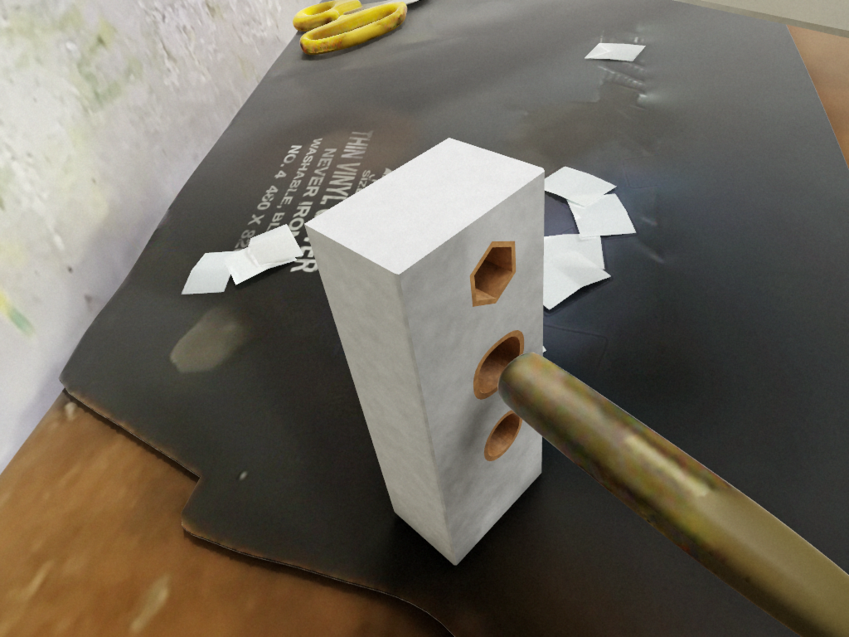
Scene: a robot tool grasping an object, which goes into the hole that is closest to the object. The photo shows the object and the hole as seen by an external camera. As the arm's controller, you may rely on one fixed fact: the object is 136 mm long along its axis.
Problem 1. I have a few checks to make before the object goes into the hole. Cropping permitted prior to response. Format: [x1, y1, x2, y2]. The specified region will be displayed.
[460, 180, 820, 540]
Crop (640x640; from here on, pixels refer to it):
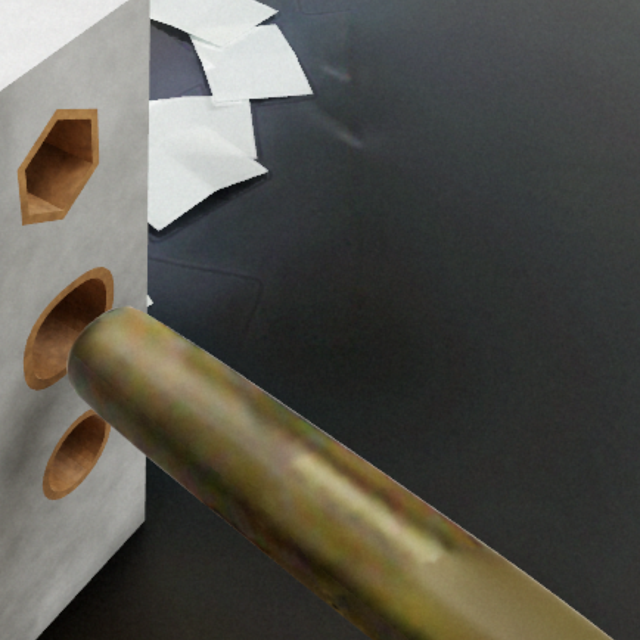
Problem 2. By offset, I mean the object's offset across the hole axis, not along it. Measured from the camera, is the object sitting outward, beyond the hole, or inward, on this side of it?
Inward
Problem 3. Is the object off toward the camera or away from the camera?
toward the camera
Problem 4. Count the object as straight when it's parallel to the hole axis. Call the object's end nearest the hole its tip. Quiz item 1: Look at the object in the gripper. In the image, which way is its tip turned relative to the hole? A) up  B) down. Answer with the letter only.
A
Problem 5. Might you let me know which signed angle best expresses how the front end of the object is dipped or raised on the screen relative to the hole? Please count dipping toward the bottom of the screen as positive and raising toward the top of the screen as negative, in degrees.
-6°
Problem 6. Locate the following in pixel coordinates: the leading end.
(92, 340)
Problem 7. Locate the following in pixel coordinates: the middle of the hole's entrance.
(70, 328)
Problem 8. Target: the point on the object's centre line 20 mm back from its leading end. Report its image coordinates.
(231, 444)
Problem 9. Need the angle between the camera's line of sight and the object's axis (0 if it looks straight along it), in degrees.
65
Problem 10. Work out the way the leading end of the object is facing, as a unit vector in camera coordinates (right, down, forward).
[-0.65, -0.50, 0.57]
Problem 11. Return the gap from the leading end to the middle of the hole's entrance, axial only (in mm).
4.1
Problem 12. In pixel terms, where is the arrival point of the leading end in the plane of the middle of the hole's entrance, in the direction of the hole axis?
(64, 324)
